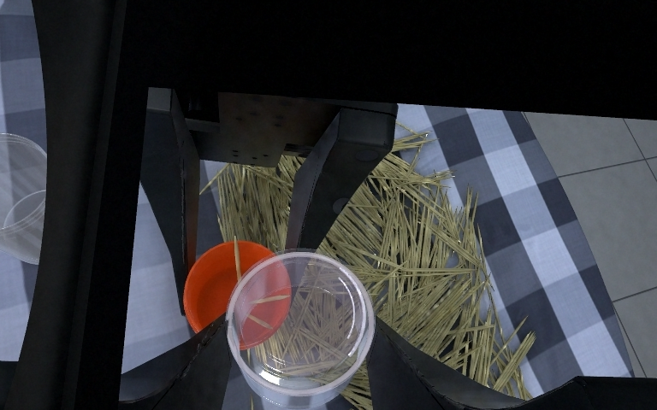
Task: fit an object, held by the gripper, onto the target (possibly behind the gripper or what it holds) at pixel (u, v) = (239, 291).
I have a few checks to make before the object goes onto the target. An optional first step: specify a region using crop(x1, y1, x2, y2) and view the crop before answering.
crop(100, 50, 460, 410)
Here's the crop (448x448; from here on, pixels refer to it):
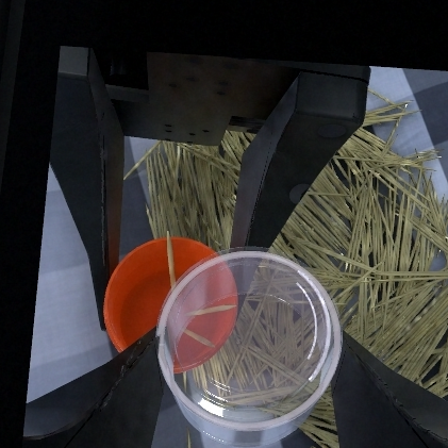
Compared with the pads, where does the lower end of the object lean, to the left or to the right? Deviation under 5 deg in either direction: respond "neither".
neither
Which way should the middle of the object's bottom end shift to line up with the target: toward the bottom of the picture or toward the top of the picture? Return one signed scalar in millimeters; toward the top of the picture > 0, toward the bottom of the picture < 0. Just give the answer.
20.9
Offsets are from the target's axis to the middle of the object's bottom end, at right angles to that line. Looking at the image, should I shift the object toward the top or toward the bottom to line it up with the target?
Shift it toward the top of the image.
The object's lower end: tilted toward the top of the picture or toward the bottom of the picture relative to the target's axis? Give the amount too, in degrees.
14 deg down
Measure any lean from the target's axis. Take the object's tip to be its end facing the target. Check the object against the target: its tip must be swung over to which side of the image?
Left
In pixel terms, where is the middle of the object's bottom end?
(248, 363)
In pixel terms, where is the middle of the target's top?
(173, 299)
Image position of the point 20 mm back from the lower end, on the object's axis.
(249, 341)
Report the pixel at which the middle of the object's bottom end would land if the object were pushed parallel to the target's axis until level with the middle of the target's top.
(241, 365)
